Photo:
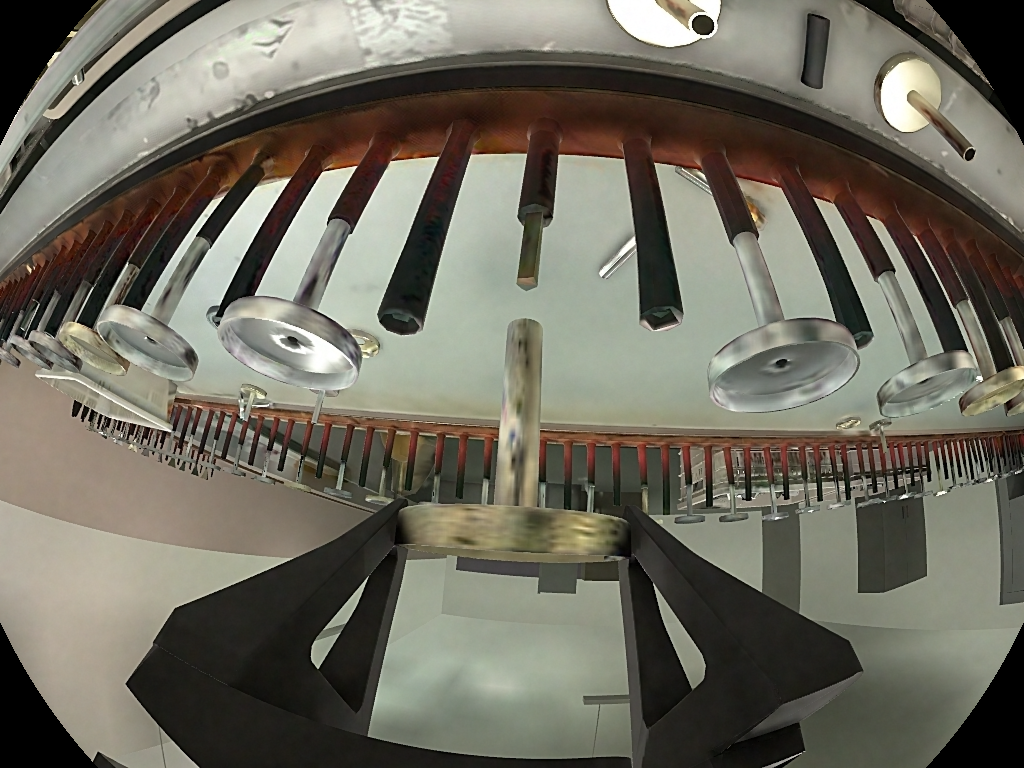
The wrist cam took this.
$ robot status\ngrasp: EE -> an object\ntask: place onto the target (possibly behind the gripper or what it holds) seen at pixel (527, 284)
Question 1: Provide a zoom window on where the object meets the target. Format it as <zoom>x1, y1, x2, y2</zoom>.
<zoom>420, 270, 620, 470</zoom>
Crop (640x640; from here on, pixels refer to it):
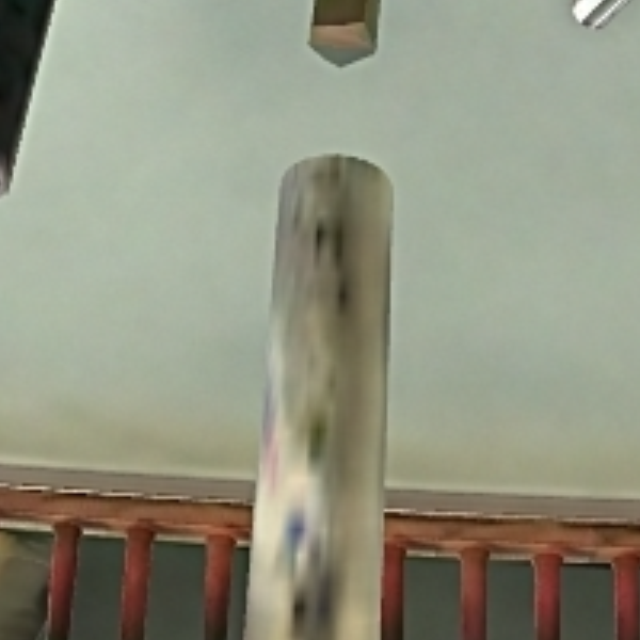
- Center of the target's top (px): [342, 46]
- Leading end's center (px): [336, 189]
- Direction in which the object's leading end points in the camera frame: [0.06, -0.88, 0.47]
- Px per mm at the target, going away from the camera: 5.2
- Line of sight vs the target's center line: 51.1 degrees
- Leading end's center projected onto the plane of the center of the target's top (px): [347, 37]

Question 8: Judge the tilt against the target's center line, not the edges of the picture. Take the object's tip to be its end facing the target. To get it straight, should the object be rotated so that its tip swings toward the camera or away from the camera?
Toward the camera

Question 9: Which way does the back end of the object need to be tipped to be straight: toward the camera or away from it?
The back end needs to be tipped away from the camera.

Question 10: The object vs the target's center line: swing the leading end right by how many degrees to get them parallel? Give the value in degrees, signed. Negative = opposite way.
1.1

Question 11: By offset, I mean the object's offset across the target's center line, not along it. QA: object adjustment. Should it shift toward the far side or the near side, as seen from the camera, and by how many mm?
Far side, 1.8 mm
